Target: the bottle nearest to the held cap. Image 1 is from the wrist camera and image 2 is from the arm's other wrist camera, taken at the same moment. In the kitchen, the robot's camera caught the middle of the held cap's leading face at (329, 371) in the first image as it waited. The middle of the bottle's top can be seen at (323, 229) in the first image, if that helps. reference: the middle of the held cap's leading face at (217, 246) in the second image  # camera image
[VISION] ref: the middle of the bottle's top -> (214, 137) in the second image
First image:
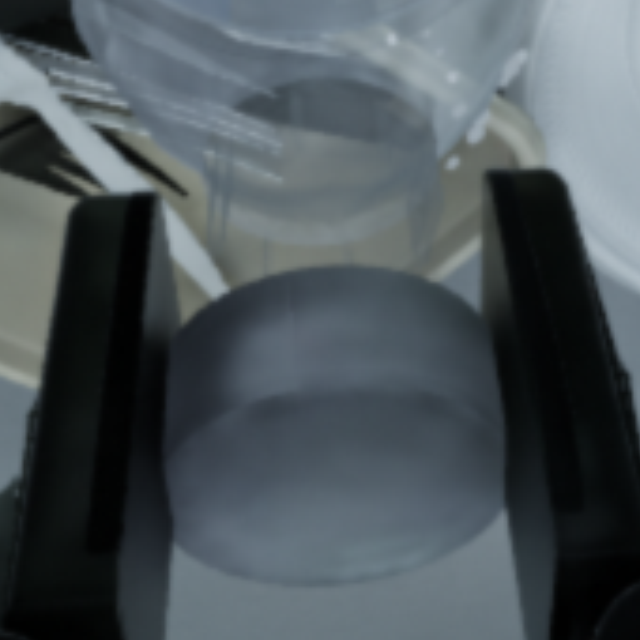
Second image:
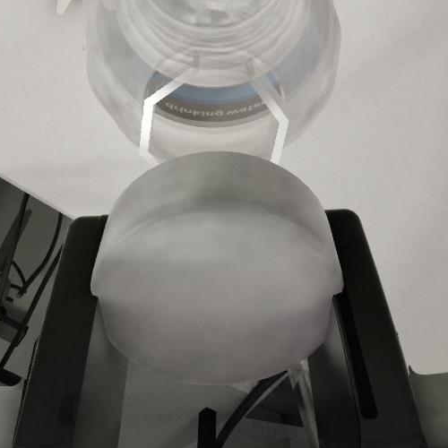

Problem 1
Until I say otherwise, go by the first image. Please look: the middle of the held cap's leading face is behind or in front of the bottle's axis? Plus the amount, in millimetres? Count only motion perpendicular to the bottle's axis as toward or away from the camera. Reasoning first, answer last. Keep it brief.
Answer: The first image: leading end at (329, 371), bottle at (323, 229)
The second image: leading end at (217, 246), bottle at (214, 137)
Let g be the gap along the axis, d the offset away from the first image's camera, and s the offset to the right in the first image
s ≈ -0.3 mm
In the first image it looks 12.1 mm out along the axis: 0.75 g + 0.67 d = 12.1
In the second image it looks 14.3 mm out along the axis: 0.46 g - 0.89 d + 0.03 s = 14.3
Solving: g = 20.9 mm, d = -5.3 mm
Final answer: 5.3 mm in front
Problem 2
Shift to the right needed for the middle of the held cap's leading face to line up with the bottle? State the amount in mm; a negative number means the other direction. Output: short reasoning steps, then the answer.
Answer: Leading end at (329, 371), bottle at (323, 229)
Gap along the axis ≈ 20.9 mm
Pushed straight on, it lands at (318, 193)
Its miss has a component of 3.0 px to the left
Scale that way ≈ 10.15 px/mm
Offset = 3.0 / 10.15 = 0.3 mm
Final answer: 0.3
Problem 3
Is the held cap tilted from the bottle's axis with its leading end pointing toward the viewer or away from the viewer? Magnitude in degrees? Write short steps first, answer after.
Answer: If it were straight, the held cap would be seen about 54° from end-on
It's seen about 54° from end-on
Its tail end leans 54 - 54 = 0°
Final answer: 0 degrees
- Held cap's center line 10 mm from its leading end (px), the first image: (336, 474)
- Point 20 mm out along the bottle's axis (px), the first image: (334, 399)
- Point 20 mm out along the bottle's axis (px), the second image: (213, 209)
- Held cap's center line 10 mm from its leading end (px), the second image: (216, 299)
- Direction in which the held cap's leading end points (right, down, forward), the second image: [0.08, -0.51, 0.86]
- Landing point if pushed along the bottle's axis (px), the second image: (217, 165)
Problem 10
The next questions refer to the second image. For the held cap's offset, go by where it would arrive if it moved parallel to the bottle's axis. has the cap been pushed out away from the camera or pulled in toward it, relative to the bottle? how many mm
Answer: pushed out away from the camera, 5.3 mm
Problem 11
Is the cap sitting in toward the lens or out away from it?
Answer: out
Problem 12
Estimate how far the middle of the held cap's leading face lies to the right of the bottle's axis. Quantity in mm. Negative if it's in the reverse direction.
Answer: 0.5
